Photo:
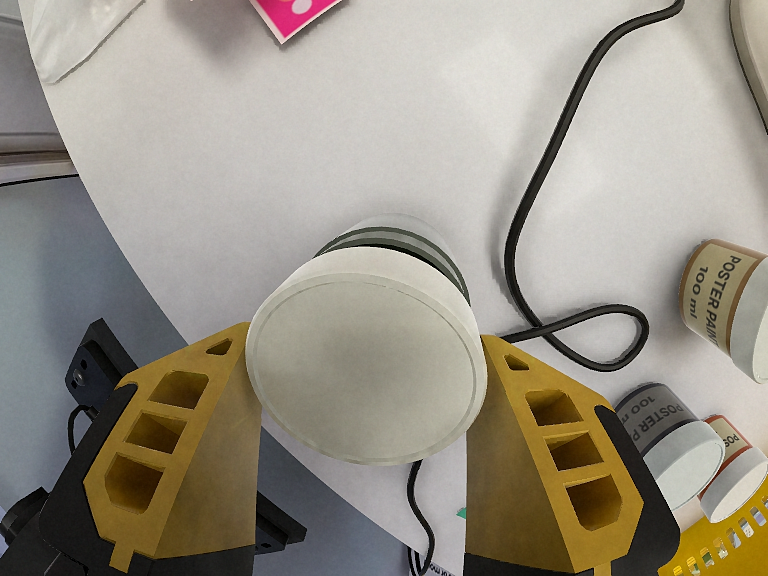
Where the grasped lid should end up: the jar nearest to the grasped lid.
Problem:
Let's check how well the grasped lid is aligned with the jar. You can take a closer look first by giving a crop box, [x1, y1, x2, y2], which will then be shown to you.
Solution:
[210, 190, 510, 490]
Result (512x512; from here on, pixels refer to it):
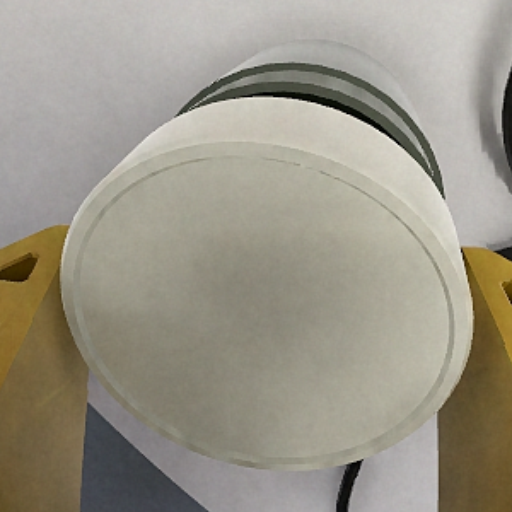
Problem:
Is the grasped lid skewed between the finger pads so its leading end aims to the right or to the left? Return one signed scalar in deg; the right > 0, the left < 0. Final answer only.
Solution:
9
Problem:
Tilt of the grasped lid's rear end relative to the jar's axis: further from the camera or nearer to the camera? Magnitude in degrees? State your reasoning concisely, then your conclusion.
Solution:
Leading end at [273, 276]
10 mm back along its center line: [261, 317]
If it were straight, that would be at [262, 311]
The difference has a component of 5.6 px further from the camera
At about 6.28 px/mm, that's 5.6 / 6.28 = 0.9 mm
Its rear end leans asin(0.9 / 10) = 5° that way, so its leading end points nearer to the camera
Final answer: 5° further
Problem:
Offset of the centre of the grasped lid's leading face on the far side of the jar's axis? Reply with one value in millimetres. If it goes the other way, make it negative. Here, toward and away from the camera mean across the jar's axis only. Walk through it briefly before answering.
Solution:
Leading end at [273, 276], jar at [284, 242]
Gap along the axis ≈ 3.9 mm
Pushed straight on, it lands at [276, 264]
Its miss has a component of 23.4 px further from the camera
Scale that way ≈ 5.87 px/mm
Offset = 23.4 / 5.87 = 4.0 mm
Final answer: 4.0
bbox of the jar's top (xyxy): [132, 82, 445, 371]
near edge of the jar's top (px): [330, 86]
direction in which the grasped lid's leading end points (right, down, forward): [0.13, -0.38, 0.92]
